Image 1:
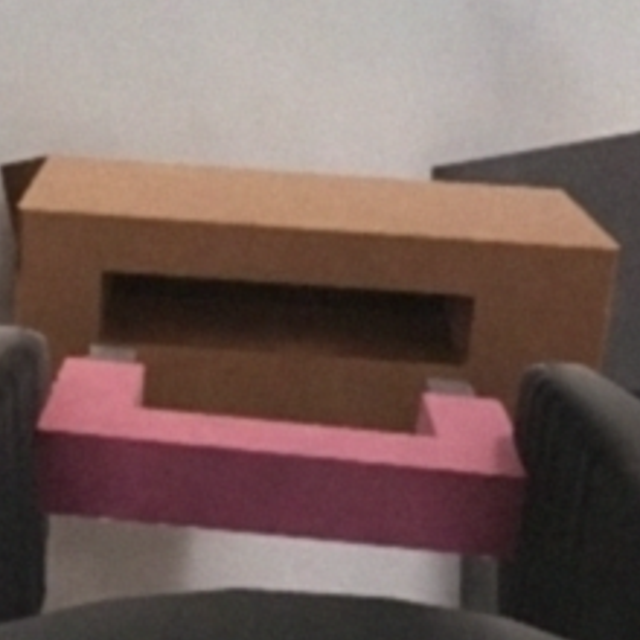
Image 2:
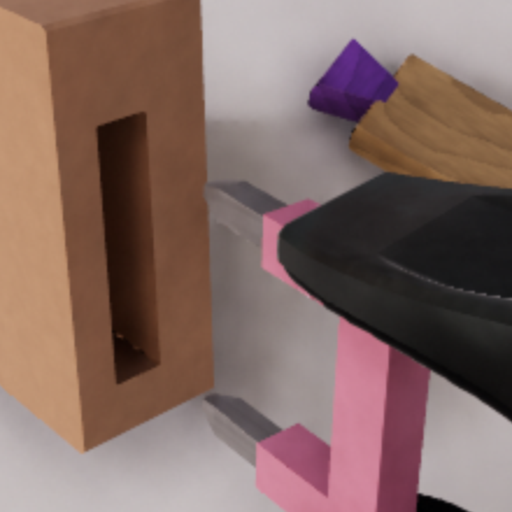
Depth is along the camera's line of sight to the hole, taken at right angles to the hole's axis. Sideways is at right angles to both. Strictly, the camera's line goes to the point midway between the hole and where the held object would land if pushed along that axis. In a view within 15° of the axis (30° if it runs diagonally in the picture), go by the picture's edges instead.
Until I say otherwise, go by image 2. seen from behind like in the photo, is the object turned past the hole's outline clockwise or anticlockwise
clockwise
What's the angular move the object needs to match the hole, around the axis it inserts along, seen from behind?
2 degrees counterclockwise
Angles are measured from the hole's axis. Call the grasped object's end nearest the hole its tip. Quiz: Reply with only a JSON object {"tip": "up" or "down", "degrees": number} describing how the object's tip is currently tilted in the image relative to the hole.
{"tip": "up", "degrees": 2}
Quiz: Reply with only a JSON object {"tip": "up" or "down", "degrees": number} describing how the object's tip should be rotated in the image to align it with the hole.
{"tip": "down", "degrees": 2}
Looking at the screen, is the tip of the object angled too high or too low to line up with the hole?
Too high
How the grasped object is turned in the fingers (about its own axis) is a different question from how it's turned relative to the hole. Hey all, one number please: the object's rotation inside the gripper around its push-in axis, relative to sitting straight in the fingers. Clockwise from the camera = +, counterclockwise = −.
3°
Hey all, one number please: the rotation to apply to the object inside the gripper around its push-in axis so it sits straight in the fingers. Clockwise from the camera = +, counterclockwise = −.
-3°
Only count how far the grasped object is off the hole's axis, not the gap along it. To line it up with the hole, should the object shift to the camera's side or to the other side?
the camera's side
